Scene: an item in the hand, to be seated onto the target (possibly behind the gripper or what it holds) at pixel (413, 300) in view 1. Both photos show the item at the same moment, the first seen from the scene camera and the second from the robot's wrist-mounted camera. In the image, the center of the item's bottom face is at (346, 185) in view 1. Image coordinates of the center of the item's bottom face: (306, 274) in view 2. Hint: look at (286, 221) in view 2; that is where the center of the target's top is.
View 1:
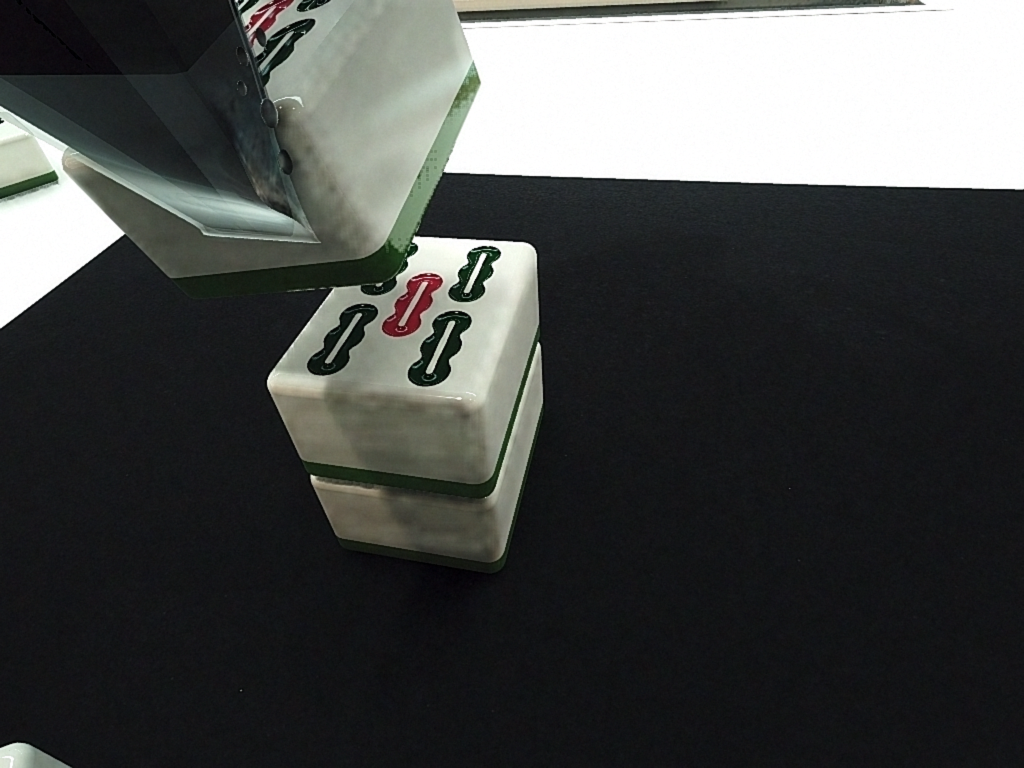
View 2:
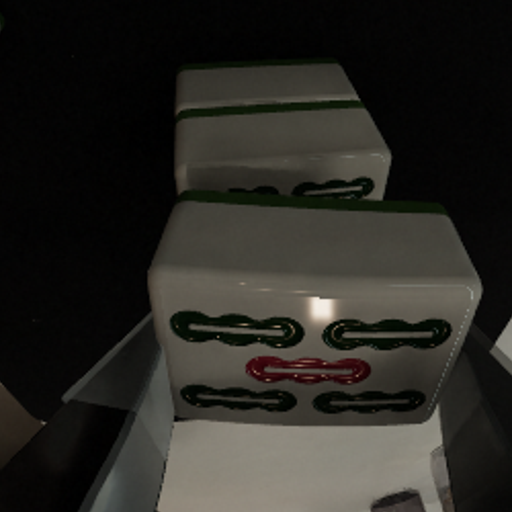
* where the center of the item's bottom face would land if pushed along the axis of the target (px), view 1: (376, 298)
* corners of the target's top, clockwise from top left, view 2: (177, 168), (397, 154), (369, 260), (190, 277)
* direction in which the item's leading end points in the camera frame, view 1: [0.30, 0.59, 0.75]
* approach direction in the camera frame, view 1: [0.06, 0.73, 0.68]
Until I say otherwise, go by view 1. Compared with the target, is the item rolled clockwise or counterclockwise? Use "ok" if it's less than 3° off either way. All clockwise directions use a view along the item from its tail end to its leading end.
ok
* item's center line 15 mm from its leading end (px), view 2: (309, 337)
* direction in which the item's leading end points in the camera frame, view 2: [-0.02, -0.41, 0.91]
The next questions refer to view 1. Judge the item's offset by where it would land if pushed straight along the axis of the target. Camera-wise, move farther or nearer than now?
Nearer
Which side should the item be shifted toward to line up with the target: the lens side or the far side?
the lens side
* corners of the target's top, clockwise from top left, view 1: (374, 229), (538, 240), (472, 405), (255, 377)
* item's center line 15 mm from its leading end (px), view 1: (285, 85)
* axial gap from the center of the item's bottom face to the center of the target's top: 20 mm
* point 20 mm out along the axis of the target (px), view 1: (389, 184)
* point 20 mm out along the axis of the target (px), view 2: (306, 297)
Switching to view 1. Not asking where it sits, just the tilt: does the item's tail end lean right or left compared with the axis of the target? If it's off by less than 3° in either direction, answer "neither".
left
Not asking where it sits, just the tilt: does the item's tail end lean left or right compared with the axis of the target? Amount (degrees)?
16° left
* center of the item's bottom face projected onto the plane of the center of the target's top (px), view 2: (286, 199)
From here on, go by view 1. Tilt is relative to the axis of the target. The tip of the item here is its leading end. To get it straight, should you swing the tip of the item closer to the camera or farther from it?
closer
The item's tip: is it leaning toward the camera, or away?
away
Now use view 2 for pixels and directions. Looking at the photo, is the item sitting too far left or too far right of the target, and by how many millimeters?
Too far right, 1 mm
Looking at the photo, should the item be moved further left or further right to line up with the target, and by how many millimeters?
Further left, 1 mm
